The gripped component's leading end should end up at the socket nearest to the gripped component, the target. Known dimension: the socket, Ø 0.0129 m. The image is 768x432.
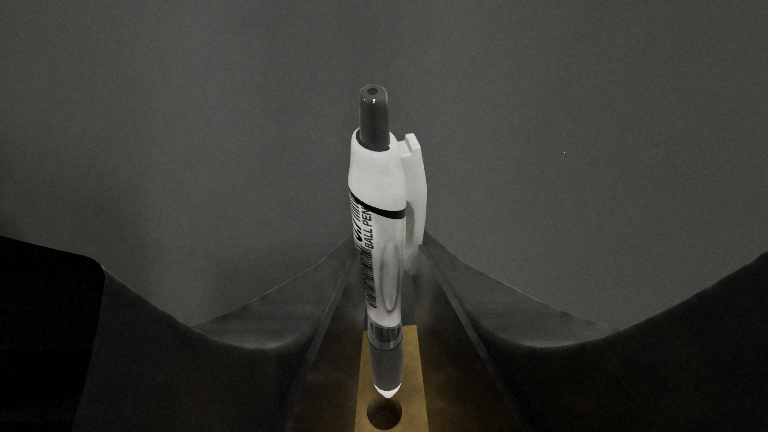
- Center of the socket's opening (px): (384, 411)
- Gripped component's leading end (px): (388, 392)
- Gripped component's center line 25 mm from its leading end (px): (387, 369)
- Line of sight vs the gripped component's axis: 17.4°
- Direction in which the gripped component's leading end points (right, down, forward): [0.02, 0.61, 0.79]
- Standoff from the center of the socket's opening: 0.01 cm
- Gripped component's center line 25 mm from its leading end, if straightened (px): (385, 368)
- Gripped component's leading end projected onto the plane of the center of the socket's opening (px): (388, 392)

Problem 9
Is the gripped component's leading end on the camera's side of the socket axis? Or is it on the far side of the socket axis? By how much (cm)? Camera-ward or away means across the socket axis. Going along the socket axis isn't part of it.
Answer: 0.64 cm to the far side

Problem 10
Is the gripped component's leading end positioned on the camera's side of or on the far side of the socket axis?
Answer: Far side

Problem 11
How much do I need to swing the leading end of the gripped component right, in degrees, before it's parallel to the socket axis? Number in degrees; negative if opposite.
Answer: 1.2

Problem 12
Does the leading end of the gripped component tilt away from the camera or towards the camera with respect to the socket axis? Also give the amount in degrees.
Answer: 0.5° away

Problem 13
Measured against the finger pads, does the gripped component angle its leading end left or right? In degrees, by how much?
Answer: 1.1° right
